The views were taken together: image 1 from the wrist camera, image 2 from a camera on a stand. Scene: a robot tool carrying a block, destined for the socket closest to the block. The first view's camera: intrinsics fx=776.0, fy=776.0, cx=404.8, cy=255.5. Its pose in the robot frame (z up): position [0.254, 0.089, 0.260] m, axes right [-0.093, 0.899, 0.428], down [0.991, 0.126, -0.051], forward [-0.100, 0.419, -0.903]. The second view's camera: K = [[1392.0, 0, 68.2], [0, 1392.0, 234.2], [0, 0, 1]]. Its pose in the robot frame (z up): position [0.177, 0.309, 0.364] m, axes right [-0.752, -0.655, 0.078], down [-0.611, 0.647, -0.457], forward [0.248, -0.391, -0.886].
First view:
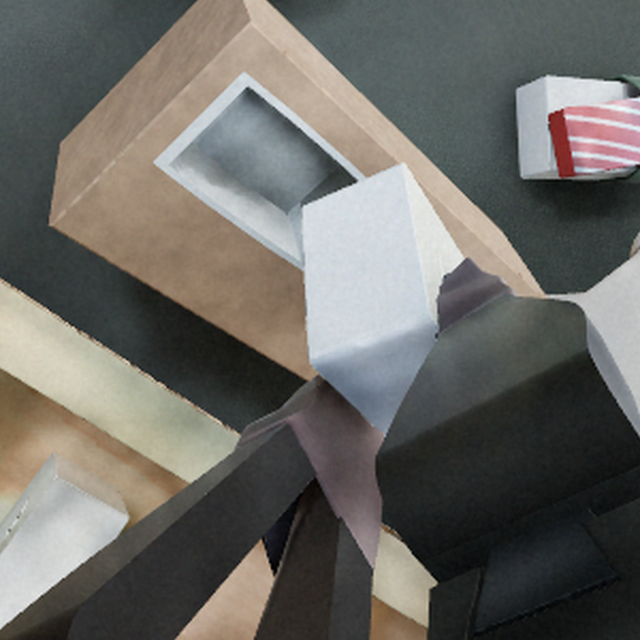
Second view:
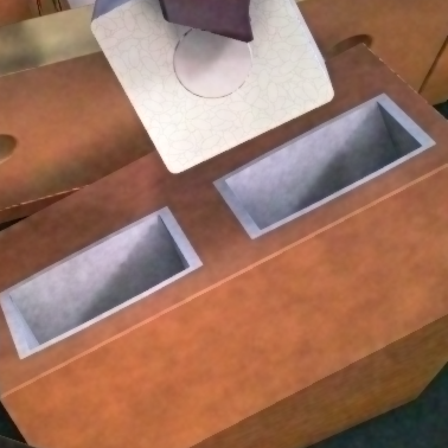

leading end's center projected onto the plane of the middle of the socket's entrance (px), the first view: (360, 172)
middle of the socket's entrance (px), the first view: (277, 181)
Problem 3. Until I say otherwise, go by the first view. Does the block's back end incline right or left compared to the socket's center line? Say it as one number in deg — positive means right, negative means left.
-11
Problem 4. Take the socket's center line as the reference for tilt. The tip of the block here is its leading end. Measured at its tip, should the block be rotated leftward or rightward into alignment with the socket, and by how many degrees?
Leftward, 11°
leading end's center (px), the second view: (250, 120)
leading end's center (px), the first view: (393, 240)
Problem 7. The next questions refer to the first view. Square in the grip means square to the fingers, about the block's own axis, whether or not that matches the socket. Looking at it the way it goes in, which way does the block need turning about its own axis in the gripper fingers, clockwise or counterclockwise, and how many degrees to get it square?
8° counterclockwise
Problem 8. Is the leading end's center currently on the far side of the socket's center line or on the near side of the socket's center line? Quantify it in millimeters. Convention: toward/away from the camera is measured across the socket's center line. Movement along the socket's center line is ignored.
5.8 mm to the far side
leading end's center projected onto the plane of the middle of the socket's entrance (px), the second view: (292, 219)
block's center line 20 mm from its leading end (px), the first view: (405, 317)
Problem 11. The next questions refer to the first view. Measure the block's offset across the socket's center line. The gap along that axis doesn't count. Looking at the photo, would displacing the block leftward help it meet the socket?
Yes
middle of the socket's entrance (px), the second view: (320, 163)
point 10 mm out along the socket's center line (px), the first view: (284, 204)
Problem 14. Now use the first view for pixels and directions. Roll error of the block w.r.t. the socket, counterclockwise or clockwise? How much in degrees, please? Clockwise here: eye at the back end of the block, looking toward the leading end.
13° clockwise
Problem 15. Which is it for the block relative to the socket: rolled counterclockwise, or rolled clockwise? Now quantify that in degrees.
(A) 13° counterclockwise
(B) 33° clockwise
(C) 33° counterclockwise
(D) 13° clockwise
D
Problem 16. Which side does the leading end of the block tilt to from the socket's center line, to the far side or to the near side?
near side
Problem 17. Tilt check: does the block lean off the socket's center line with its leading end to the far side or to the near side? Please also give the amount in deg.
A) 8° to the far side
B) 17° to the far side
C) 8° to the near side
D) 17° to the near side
C
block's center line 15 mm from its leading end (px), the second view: (219, 60)
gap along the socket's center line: 28.3 mm
